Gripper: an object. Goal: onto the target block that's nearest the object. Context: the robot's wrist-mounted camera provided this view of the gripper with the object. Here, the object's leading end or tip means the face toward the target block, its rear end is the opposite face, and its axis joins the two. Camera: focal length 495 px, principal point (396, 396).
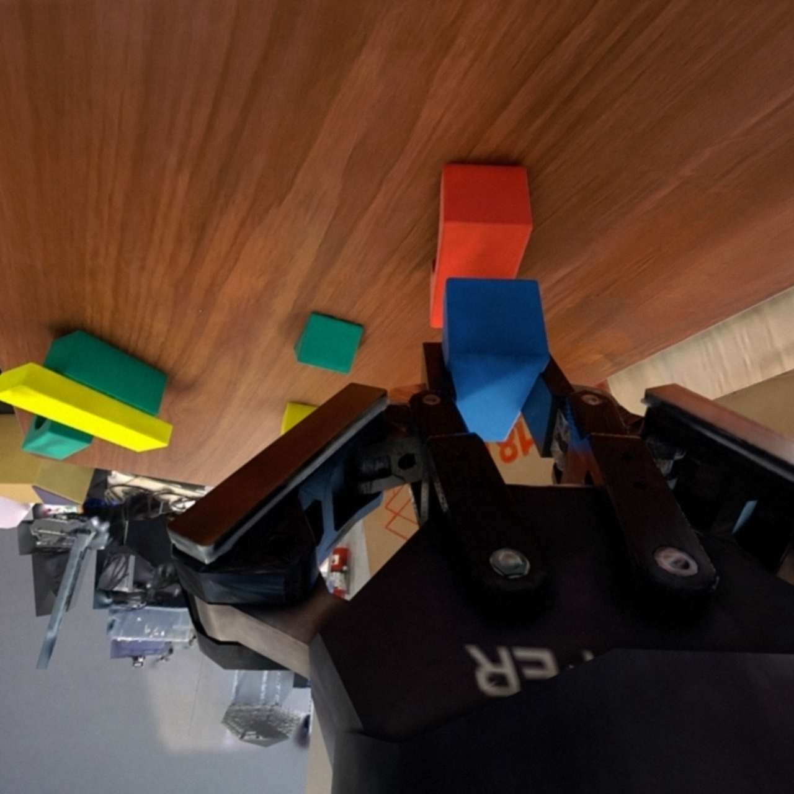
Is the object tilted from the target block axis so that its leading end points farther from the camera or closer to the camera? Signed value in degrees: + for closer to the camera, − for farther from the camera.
-1.2
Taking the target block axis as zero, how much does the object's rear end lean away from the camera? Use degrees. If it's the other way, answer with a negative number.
-1.2
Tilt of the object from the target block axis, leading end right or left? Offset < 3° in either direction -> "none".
none
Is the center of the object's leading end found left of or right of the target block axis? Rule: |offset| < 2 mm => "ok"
ok
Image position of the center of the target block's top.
(474, 284)
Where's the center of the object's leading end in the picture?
(476, 333)
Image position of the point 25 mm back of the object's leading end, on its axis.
(480, 394)
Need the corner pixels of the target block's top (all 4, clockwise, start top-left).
(443, 222), (534, 226), (497, 331), (429, 328)
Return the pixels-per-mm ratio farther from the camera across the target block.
1.7
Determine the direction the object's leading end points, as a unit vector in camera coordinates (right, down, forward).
[0.01, -0.88, 0.47]
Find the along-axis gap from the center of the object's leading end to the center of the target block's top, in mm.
22.4 mm
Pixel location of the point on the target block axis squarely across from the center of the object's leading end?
(476, 334)
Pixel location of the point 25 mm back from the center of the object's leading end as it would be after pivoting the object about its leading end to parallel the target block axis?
(479, 395)
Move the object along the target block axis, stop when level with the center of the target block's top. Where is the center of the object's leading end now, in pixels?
(474, 284)
